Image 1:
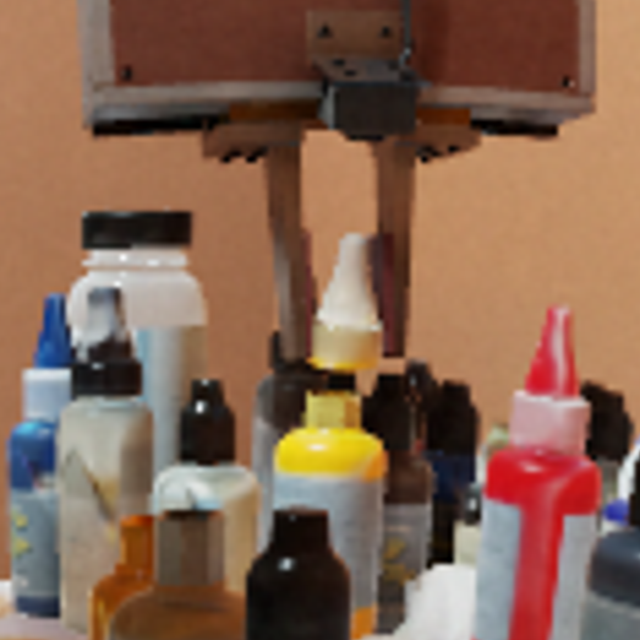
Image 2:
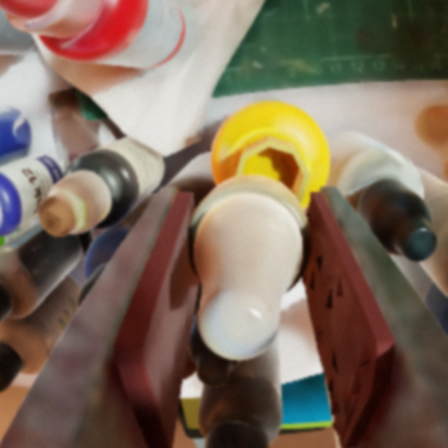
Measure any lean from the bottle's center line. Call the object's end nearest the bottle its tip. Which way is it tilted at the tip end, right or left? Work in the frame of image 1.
left

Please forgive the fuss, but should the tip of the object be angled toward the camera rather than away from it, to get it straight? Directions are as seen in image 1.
Yes

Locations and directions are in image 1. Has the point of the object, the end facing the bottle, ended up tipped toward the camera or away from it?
Away from it

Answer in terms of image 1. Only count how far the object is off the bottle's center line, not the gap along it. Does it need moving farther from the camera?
No.

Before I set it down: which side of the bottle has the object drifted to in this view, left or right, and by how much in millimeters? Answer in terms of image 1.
Right, 2.4 millimeters

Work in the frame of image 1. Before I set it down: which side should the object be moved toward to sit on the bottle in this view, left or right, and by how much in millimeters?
Left, 2.4 millimeters

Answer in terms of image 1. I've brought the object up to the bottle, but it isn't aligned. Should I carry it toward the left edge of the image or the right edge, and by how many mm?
The left edge, 2.4 mm
